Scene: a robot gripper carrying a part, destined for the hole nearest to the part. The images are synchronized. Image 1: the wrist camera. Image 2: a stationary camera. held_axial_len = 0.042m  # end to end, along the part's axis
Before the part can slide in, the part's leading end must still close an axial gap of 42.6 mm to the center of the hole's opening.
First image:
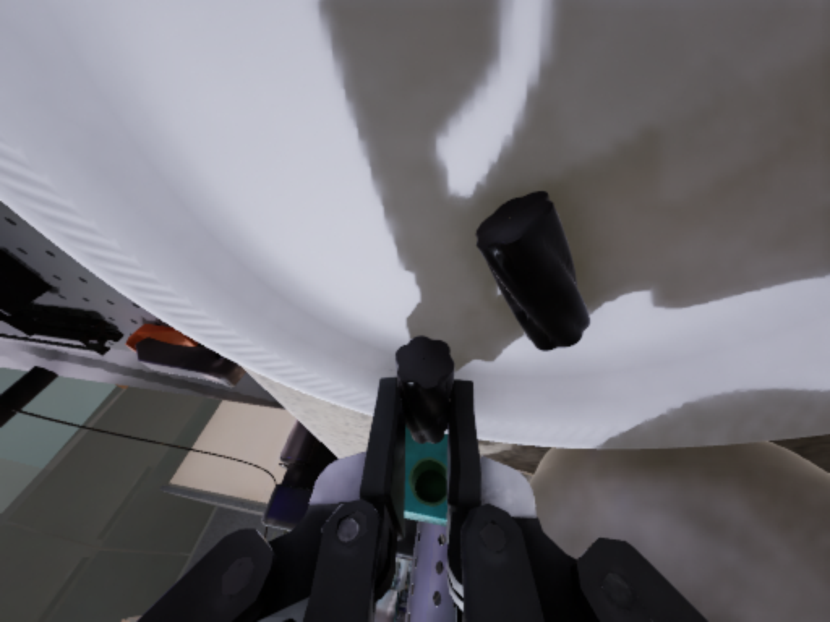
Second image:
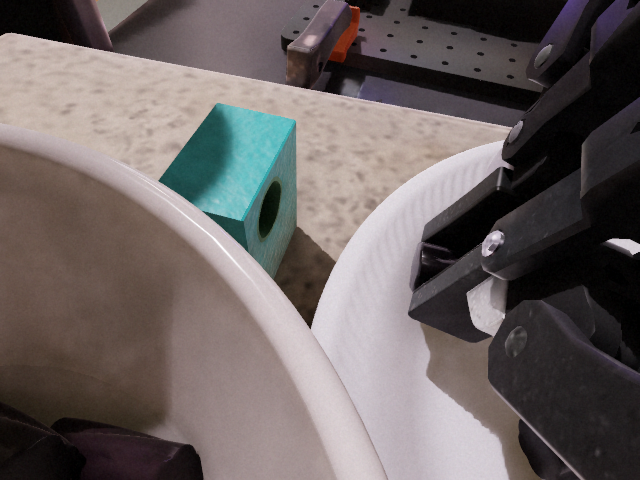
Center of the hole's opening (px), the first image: (430, 480)
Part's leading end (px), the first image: (427, 423)
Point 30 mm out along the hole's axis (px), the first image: (427, 462)
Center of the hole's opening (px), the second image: (270, 209)
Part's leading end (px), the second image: (412, 265)
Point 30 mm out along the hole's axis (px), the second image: (374, 236)
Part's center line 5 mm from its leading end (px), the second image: (429, 270)
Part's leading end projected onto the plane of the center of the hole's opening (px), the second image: (272, 228)
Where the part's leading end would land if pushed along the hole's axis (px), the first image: (431, 457)
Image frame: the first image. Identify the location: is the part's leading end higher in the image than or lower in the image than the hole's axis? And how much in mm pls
10 mm higher
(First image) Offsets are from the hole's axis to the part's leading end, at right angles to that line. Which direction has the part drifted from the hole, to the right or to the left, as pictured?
It has drifted to the right.
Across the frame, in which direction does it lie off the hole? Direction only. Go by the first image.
right
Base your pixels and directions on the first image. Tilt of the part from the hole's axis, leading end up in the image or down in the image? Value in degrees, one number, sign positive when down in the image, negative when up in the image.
2
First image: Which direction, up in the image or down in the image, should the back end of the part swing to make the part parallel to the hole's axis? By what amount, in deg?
2 degrees down
